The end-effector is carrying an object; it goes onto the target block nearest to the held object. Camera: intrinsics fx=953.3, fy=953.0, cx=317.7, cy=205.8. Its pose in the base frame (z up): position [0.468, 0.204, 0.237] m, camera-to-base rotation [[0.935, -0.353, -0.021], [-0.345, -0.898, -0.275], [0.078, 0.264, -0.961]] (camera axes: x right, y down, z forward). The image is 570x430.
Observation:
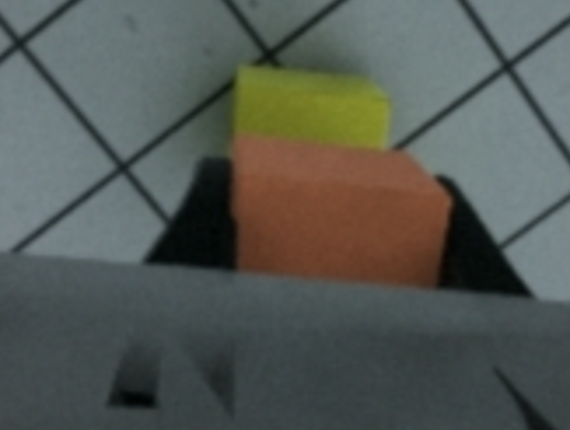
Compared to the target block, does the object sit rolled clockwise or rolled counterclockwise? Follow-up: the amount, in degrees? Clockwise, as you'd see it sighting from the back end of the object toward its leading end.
1° clockwise
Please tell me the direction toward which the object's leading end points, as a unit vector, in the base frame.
[-0.02, 0.01, -1.00]
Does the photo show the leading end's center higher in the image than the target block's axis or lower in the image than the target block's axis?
Lower
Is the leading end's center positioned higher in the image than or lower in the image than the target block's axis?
Lower
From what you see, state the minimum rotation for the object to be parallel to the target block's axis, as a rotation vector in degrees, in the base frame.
[-1, -1, 0]
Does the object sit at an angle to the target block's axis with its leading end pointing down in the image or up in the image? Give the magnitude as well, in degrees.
0°
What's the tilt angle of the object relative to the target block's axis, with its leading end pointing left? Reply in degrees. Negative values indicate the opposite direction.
2
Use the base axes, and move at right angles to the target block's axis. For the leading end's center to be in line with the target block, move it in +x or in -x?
+x
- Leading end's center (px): (311, 225)
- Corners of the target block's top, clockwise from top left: (235, 83), (393, 98), (373, 249), (221, 237)
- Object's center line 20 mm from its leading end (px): (323, 258)
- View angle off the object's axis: 18°
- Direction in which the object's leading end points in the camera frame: [-0.11, -0.27, 0.96]
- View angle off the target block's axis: 14°
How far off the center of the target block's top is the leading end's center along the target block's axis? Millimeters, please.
Can't tell exactly from nearly end-on: probably 18 to 40 mm. A side view would help.
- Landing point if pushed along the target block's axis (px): (303, 192)
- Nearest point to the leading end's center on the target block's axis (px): (315, 199)
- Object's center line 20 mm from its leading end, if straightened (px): (320, 258)
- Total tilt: 2°
